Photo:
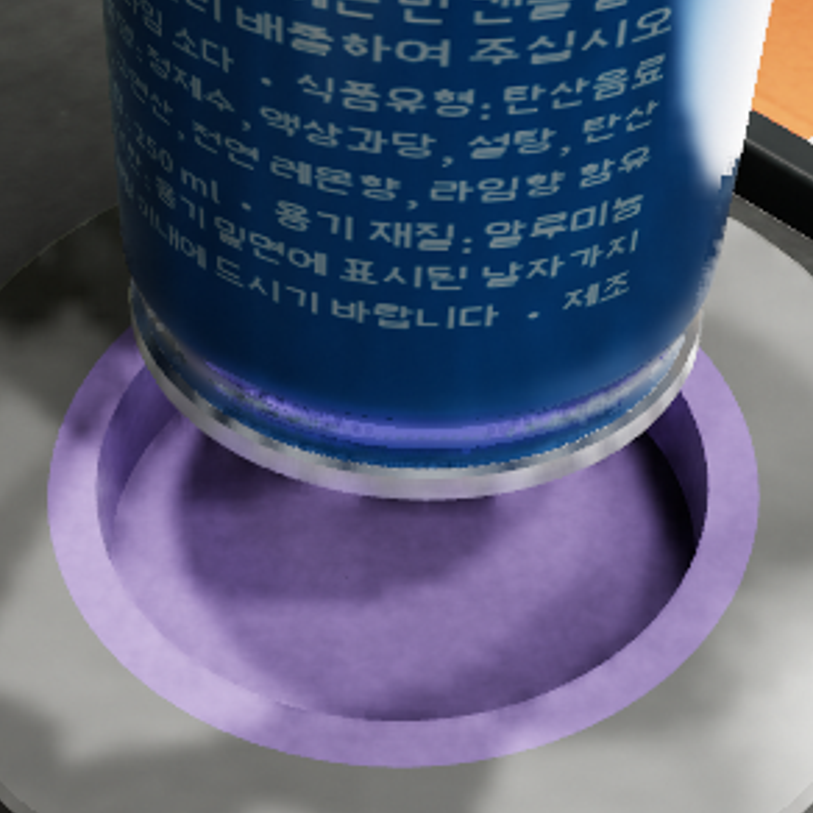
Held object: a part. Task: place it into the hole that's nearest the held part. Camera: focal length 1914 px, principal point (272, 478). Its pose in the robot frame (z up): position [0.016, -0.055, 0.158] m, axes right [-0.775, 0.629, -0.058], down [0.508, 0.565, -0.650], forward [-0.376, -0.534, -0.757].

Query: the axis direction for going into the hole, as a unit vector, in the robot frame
[0.00, 0.00, -1.00]
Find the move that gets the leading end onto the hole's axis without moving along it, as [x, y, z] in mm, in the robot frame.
[6.8, 5.4, 0.0]
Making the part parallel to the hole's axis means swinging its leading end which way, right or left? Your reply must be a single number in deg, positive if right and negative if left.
+3
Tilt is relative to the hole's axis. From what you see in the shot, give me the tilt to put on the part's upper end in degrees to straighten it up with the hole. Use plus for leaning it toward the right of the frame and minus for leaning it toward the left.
-3°
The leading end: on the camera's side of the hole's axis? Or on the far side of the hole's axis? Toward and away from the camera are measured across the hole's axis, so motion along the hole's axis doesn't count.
Far side
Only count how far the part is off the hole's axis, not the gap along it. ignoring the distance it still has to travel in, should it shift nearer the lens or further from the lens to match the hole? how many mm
nearer the lens, 8.6 mm
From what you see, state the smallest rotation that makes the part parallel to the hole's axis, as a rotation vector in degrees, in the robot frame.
[-1, 5, 0]
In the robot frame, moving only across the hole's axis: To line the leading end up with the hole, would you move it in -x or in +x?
+x
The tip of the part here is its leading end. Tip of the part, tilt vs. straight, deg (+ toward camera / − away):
4°
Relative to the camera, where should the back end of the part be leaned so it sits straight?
Toward the camera
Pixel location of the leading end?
(413, 301)
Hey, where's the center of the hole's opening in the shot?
(398, 465)
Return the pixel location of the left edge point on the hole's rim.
(96, 467)
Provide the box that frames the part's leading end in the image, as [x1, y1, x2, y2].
[130, 137, 699, 502]
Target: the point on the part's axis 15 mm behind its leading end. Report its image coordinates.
(421, 166)
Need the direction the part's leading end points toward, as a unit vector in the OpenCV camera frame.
[0.01, 0.70, 0.71]
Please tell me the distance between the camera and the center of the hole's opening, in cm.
18.0 cm
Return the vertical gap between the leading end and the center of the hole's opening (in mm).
13.1
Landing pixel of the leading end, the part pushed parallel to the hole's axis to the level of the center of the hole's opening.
(413, 398)
